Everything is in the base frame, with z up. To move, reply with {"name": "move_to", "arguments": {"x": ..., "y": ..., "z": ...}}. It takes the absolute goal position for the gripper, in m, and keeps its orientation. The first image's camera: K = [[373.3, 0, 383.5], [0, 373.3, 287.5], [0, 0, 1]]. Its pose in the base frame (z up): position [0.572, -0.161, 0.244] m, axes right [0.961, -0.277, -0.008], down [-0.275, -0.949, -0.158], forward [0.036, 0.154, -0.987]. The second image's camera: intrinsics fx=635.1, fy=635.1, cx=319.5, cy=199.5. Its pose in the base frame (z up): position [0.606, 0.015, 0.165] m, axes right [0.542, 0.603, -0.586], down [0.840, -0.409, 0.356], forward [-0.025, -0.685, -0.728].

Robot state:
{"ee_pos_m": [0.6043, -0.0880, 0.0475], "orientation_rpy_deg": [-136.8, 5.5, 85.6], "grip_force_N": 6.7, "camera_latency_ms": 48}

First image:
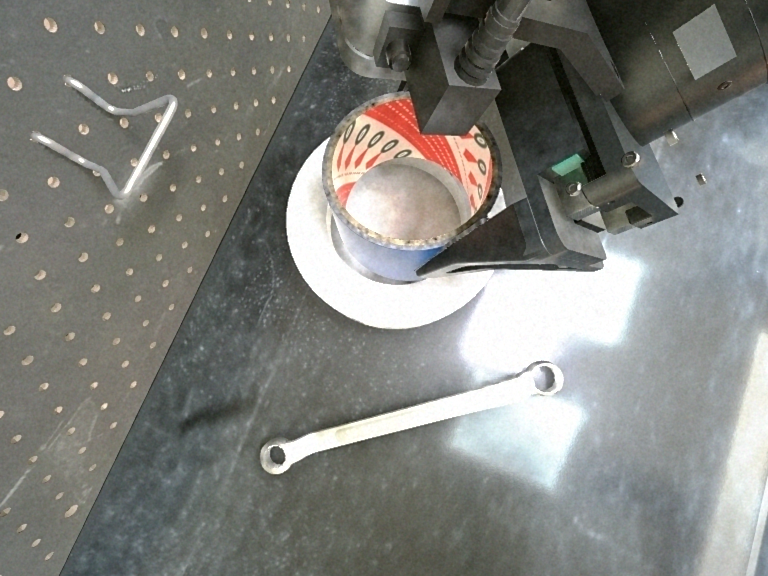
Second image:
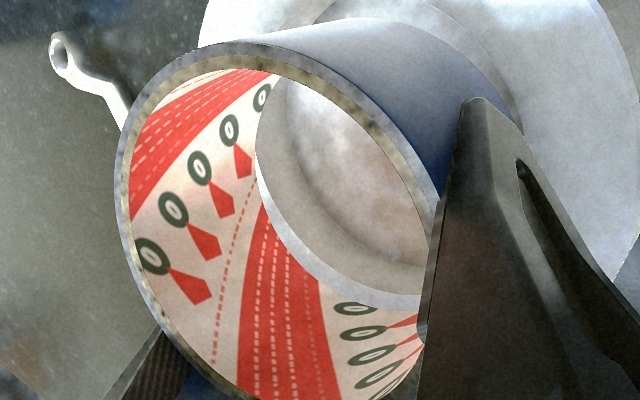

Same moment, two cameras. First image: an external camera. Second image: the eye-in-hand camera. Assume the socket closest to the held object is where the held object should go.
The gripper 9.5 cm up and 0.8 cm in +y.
{"name": "move_to", "arguments": {"x": 0.6043, "y": -0.0800, "z": 0.1425}}

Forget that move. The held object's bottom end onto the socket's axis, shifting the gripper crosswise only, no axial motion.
{"name": "move_to", "arguments": {"x": 0.5979, "y": -0.0863, "z": 0.0475}}
